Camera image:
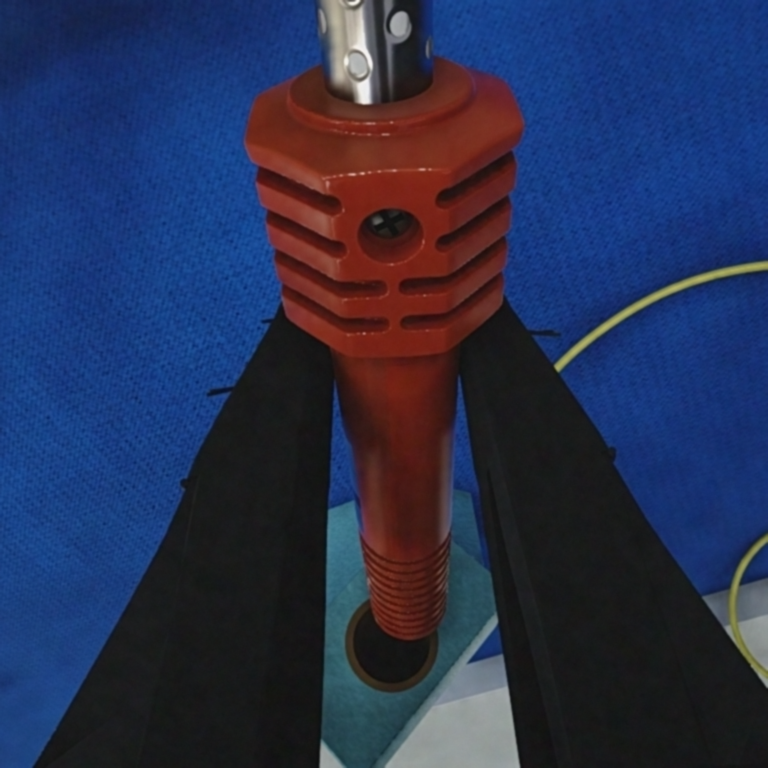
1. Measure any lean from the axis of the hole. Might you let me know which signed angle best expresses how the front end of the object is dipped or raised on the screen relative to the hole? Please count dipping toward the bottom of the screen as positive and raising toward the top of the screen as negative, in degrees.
+11°

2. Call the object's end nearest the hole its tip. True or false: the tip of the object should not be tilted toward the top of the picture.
False

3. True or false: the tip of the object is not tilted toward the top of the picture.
True

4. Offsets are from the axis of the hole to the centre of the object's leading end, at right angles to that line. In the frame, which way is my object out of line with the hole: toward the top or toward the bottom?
top

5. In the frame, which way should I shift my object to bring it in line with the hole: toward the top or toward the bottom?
bottom

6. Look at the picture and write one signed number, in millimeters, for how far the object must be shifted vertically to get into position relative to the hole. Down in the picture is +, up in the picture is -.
+6 mm

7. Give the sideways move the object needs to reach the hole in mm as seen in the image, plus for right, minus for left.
-4 mm

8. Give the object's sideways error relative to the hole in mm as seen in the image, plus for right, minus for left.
+4 mm

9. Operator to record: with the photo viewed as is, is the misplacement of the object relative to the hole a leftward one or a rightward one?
Rightward
